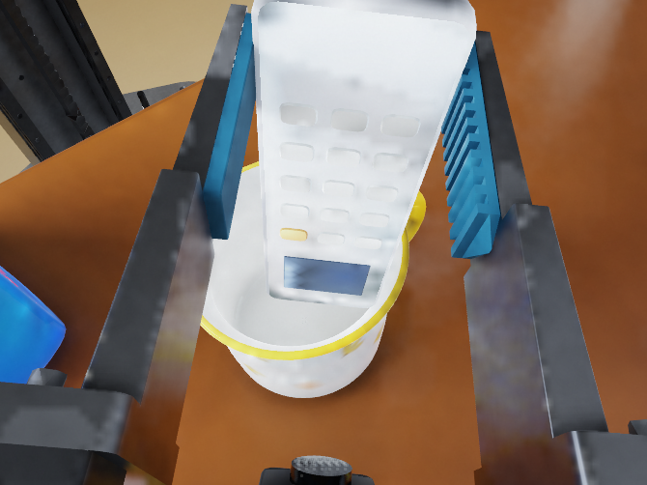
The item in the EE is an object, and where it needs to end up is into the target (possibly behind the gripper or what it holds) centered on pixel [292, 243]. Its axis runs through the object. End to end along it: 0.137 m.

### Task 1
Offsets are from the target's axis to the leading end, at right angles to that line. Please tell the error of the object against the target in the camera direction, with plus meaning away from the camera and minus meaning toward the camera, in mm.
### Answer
-27 mm

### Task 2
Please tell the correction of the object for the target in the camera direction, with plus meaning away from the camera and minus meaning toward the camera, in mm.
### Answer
+27 mm

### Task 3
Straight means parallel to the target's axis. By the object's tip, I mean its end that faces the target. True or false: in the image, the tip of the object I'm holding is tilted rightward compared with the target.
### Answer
False

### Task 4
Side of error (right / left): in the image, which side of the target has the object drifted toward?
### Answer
Right

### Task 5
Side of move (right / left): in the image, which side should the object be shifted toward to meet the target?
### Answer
Left
